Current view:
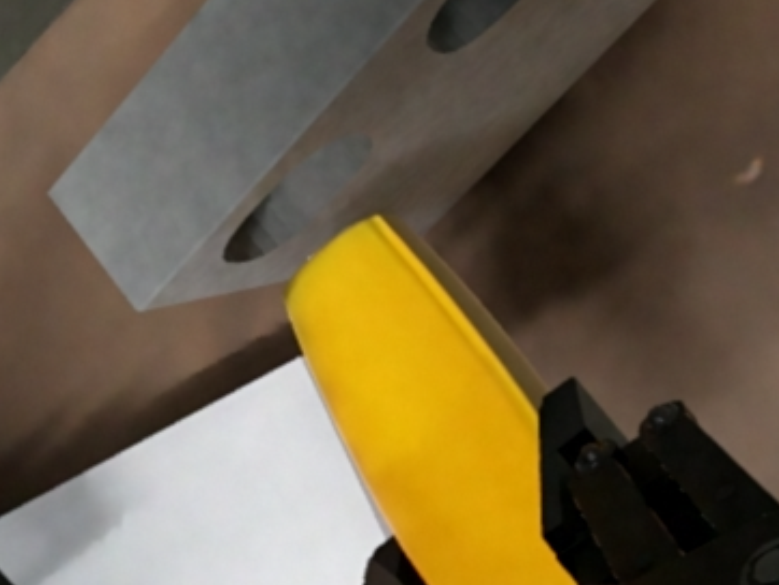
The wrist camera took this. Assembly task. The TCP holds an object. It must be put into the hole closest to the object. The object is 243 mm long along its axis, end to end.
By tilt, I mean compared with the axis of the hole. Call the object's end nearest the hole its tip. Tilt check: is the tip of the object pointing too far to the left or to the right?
right

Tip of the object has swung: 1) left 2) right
2

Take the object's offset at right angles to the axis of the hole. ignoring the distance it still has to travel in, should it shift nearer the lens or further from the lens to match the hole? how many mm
nearer the lens, 5.4 mm

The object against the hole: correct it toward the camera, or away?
toward the camera

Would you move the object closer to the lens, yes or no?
Yes

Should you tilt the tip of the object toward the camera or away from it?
toward
